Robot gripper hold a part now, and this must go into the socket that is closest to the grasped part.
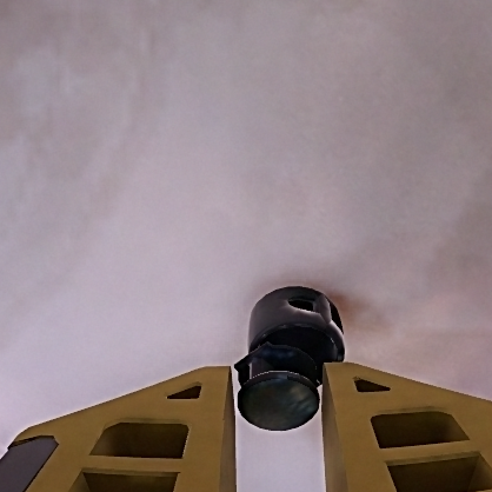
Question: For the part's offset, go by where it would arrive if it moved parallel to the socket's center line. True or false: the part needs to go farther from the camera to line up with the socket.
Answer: False
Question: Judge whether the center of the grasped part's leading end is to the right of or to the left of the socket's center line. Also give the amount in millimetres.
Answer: Left, 3 mm
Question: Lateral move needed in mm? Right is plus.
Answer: 3 mm
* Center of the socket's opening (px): (296, 358)
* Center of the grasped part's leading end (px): (277, 373)
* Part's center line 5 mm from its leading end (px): (278, 394)
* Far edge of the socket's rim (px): (297, 386)
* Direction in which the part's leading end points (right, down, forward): [-0.05, -0.42, 0.90]
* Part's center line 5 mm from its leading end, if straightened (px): (277, 393)
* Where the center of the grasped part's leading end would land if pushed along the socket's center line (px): (277, 369)
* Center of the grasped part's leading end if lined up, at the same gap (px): (297, 362)
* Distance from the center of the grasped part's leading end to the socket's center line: 4 mm
